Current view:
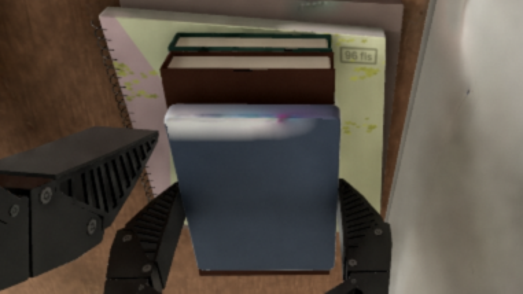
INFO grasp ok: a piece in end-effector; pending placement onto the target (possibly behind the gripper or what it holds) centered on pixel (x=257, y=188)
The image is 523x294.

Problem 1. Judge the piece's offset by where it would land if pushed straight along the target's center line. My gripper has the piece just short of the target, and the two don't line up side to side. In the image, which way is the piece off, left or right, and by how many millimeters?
Right, 3.4 mm

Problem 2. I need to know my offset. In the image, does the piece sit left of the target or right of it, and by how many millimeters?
Right of it, 3.4 mm

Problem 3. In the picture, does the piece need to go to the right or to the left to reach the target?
It needs to go to the left.

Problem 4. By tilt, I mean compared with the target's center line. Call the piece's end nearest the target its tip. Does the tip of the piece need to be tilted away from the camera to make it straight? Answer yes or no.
yes

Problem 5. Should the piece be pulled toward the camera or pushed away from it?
pushed
